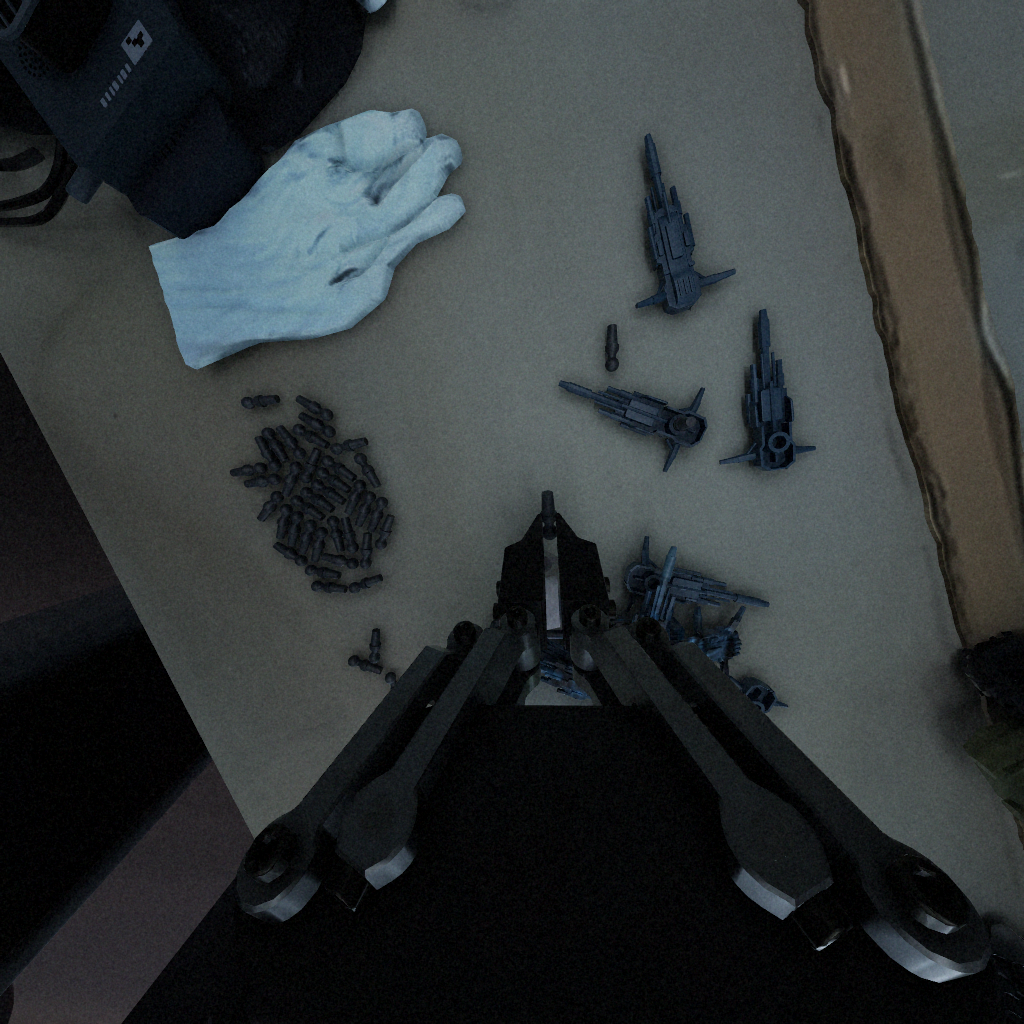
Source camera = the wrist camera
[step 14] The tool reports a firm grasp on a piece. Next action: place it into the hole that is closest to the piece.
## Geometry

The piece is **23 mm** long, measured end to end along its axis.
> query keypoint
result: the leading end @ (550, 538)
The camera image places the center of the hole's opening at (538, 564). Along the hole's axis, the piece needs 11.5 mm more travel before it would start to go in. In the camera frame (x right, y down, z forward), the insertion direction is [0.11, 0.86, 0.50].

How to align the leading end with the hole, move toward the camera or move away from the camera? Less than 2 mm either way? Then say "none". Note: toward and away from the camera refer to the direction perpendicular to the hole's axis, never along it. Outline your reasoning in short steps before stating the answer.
Leading end at (550, 538), hole at (538, 564)
Gap along the axis ≈ 11.5 mm
Pushed straight in, it lands at (551, 559)
Its miss has a component of 4.2 px away from the camera
Scale that way ≈ 1.38 px/mm
Offset = 4.2 / 1.38 = 3.0 mm
So: Toward
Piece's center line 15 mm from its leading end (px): (548, 509)
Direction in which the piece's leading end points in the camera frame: [0.11, 0.87, 0.49]
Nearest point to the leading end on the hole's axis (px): (536, 543)
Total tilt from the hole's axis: 1°
